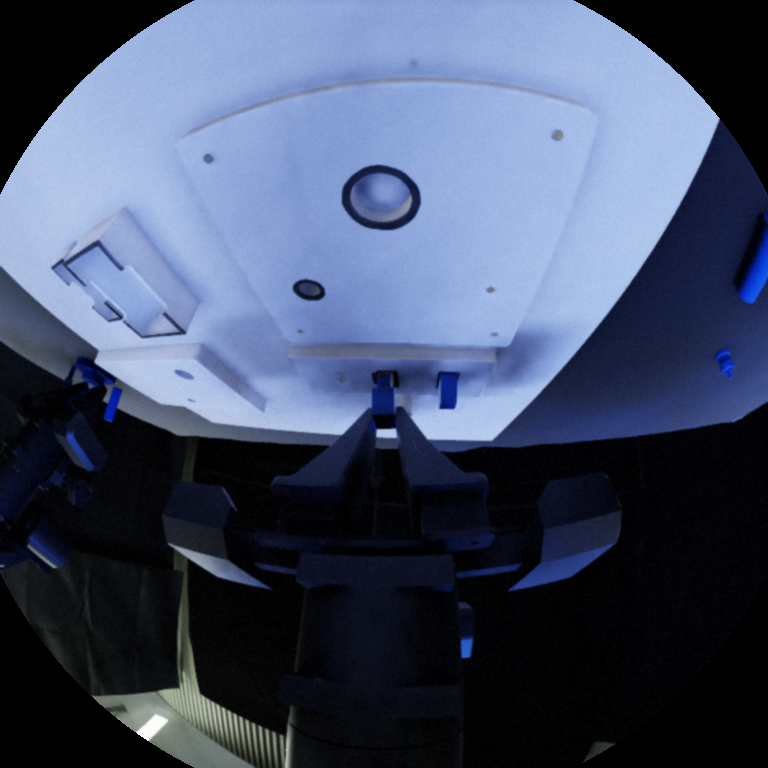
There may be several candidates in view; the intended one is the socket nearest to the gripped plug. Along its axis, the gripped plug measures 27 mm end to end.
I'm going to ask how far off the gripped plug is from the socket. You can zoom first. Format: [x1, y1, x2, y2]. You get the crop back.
[320, 330, 420, 430]
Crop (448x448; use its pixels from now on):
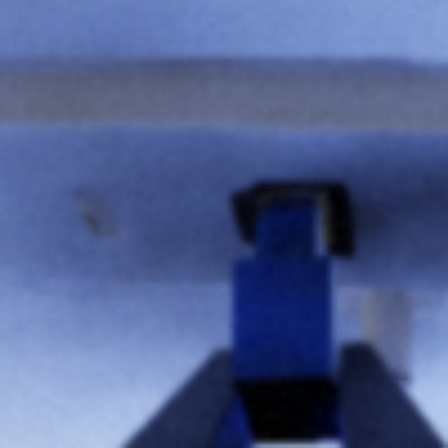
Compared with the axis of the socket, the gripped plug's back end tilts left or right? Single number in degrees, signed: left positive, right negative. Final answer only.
-4
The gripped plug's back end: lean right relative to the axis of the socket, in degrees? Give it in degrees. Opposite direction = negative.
4
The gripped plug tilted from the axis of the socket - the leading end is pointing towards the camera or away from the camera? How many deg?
7 degrees away
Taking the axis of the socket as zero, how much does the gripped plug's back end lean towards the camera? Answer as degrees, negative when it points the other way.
7
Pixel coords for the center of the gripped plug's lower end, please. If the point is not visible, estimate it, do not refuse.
x=291, y=228
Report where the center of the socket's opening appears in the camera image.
x=296, y=220
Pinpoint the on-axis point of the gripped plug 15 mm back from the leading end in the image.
x=291, y=329
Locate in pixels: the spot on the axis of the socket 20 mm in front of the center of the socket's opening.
x=284, y=361
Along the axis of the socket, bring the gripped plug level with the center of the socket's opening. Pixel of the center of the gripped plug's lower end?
x=293, y=214
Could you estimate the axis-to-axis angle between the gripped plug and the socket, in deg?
8
